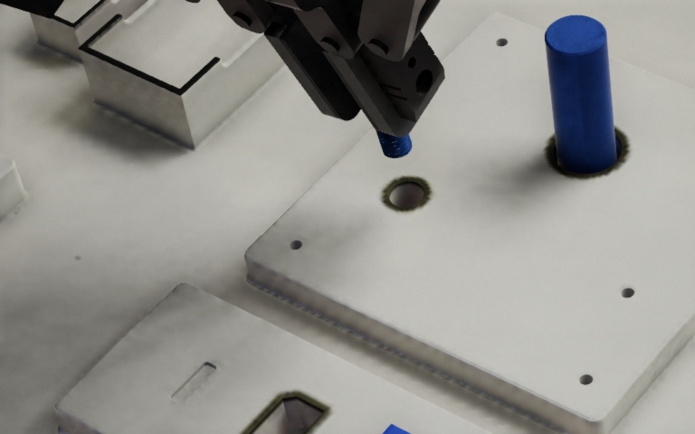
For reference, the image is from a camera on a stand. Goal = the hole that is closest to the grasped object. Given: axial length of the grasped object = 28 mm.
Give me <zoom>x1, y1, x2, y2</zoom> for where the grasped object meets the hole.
<zoom>350, 130, 480, 260</zoom>
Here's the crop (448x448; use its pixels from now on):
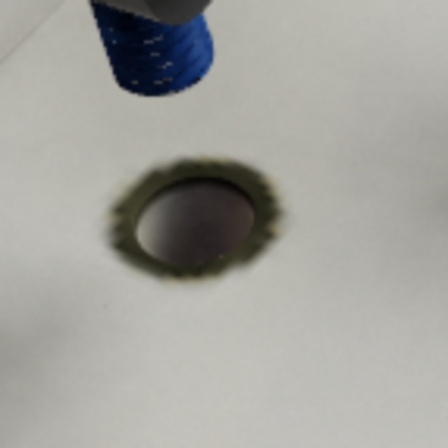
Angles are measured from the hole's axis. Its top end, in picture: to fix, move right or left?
right
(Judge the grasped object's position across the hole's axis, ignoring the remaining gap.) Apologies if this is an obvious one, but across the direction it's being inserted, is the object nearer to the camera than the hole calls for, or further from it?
nearer
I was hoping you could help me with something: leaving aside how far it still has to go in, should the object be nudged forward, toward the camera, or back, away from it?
back
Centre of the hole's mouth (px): (194, 219)
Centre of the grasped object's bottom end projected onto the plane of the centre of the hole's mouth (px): (194, 235)
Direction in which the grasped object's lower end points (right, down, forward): [0.23, 0.69, 0.68]
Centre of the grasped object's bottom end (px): (165, 64)
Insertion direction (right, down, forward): [0.13, 0.71, 0.69]
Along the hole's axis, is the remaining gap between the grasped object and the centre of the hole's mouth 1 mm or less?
No
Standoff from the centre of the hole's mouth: 17.7 mm
